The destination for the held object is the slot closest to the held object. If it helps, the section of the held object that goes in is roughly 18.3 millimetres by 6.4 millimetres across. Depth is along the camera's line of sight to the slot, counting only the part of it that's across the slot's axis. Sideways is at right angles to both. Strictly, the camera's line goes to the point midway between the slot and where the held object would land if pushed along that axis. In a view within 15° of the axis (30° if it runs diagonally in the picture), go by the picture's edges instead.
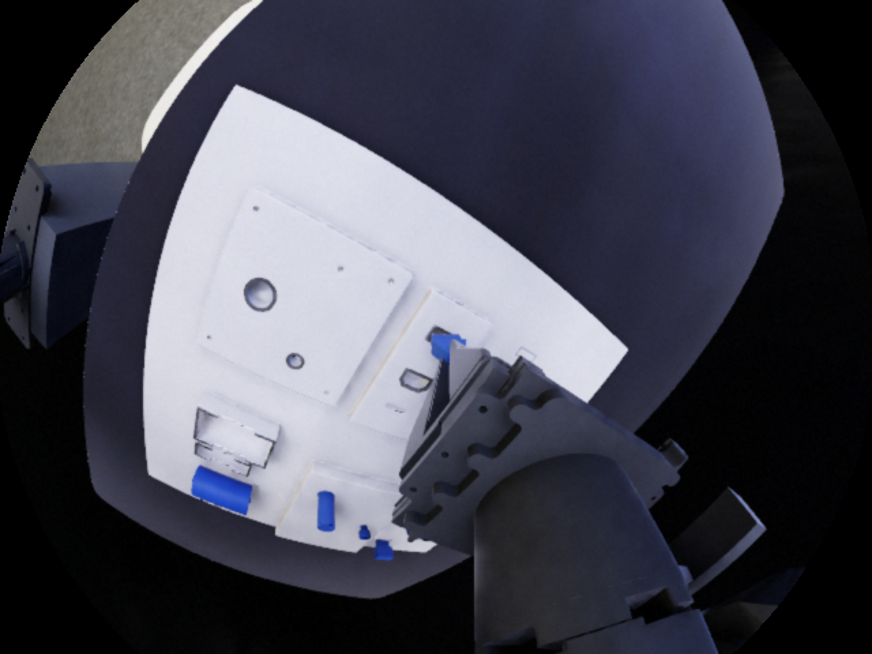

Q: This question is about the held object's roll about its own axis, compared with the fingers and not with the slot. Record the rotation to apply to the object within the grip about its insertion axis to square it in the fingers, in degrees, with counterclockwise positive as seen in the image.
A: -27°

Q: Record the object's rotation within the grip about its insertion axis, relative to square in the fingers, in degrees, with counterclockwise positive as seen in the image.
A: +27°

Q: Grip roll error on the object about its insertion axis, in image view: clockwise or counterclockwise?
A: counterclockwise

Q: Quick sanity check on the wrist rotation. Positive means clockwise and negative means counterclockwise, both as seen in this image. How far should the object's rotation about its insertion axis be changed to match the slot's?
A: 29°

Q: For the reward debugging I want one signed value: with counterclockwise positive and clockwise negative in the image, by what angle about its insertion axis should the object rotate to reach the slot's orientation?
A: -29°

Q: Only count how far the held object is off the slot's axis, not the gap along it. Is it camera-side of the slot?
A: Yes.

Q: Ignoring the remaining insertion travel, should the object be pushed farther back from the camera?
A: Yes.

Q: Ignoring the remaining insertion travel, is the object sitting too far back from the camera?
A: No.
